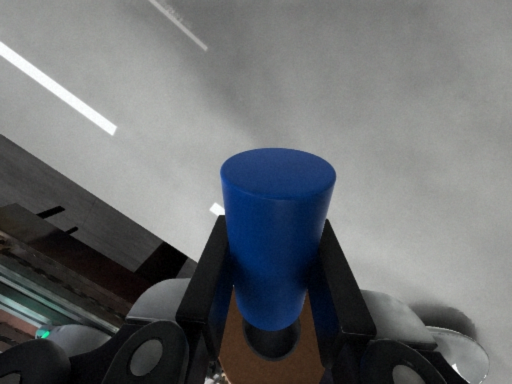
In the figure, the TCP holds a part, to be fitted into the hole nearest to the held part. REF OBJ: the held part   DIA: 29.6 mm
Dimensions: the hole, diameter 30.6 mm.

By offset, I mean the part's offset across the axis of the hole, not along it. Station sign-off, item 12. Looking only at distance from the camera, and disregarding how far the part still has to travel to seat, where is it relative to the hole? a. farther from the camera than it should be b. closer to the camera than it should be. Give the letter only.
b
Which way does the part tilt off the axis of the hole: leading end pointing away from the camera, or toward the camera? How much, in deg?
toward, 3°
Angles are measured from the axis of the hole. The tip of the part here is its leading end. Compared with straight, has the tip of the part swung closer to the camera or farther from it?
closer
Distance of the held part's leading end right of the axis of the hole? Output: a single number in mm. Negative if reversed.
-2.9
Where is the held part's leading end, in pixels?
(269, 291)
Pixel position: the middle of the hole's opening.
(271, 322)
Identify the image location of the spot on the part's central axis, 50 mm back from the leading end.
(274, 198)
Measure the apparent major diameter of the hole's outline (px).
64 px
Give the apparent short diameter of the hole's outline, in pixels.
53 px
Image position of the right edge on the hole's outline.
(298, 328)
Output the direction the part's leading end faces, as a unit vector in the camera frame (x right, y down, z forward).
[0.01, 0.84, 0.53]
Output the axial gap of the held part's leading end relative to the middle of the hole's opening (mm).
38.3 mm
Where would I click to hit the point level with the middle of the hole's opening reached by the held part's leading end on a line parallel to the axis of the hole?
(265, 325)
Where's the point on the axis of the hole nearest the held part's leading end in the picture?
(276, 289)
